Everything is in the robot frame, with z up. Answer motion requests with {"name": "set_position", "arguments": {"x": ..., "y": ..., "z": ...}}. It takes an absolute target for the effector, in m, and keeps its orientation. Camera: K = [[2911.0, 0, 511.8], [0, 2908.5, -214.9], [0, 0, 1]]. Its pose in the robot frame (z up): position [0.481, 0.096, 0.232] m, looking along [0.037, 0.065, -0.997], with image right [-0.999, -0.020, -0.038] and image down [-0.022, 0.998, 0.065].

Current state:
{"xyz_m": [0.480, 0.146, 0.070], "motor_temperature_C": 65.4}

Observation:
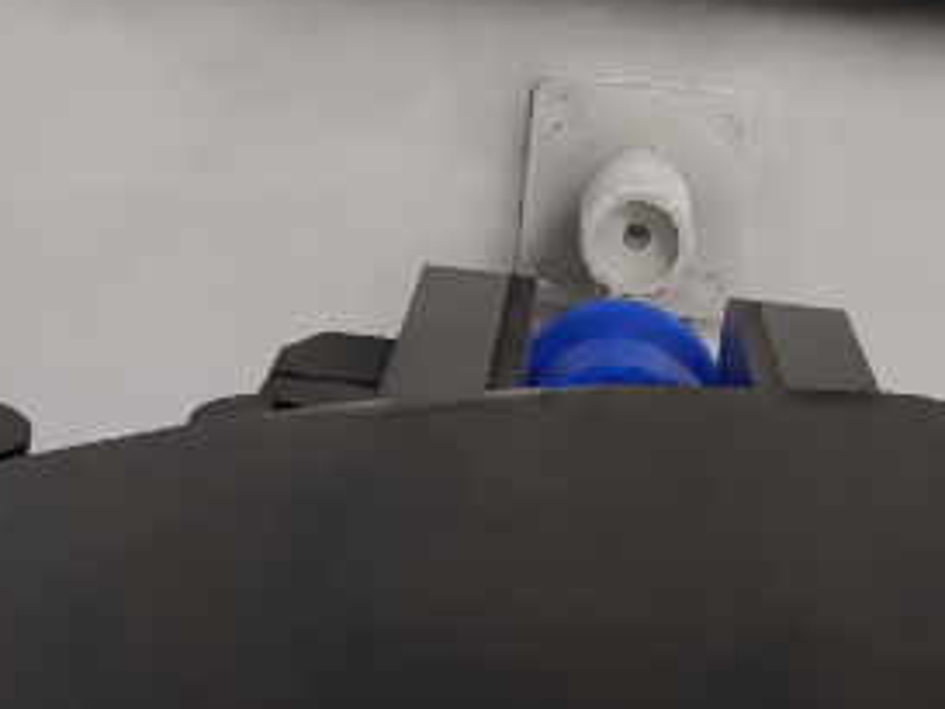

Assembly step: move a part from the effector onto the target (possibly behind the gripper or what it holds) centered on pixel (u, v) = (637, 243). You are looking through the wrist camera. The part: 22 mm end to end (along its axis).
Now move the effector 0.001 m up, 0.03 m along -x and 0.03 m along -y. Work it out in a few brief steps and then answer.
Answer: Now at [0.480, 0.146, 0.070]
Move by [-0.030, -0.030, 0.001]
x: 0.480 - 0.030 = 0.450
y: 0.146 - 0.030 = 0.116
z: 0.070 + 0.001 = 0.071
So: {"name": "set_position", "arguments": {"x": 0.450, "y": 0.116, "z": 0.071}}
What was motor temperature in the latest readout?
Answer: 65.4 C
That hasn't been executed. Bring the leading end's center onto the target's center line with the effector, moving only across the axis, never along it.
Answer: {"name": "set_position", "arguments": {"x": 0.479, "y": 0.143, "z": 0.070}}
